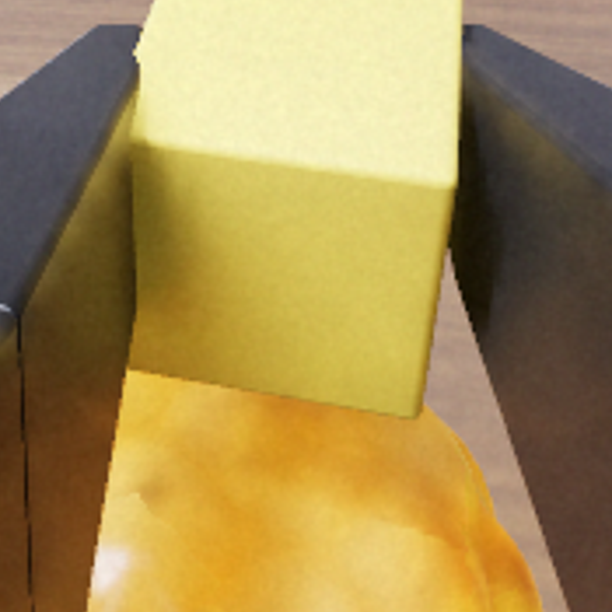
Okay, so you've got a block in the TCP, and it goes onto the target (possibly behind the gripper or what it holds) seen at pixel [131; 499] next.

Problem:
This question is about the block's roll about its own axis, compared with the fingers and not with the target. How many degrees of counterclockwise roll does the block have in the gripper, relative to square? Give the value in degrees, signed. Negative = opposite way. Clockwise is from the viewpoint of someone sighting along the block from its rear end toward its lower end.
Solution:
-12

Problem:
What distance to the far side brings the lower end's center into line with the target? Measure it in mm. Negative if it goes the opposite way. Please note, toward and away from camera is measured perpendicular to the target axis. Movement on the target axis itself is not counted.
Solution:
-13

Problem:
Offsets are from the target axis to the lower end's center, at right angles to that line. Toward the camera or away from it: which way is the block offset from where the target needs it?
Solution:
Away

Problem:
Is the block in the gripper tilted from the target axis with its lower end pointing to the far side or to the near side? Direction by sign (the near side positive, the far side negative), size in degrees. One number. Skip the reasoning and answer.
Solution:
-1

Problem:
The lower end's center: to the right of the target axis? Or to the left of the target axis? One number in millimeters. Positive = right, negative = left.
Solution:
+13

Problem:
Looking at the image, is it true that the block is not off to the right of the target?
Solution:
No

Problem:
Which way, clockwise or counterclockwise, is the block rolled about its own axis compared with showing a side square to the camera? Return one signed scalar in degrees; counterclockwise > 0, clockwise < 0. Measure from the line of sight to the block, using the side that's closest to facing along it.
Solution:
-5

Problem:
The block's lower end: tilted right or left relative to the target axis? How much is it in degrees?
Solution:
1 degree left

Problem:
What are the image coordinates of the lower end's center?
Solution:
(282, 280)

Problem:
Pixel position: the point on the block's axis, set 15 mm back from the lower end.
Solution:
(291, 146)

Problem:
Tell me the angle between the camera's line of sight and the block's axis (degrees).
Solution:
44

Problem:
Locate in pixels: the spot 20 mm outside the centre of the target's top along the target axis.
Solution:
(124, 326)

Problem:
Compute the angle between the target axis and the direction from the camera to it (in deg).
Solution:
36

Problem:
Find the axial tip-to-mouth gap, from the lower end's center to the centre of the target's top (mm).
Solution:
11

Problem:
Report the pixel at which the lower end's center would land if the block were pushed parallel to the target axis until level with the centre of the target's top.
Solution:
(278, 371)
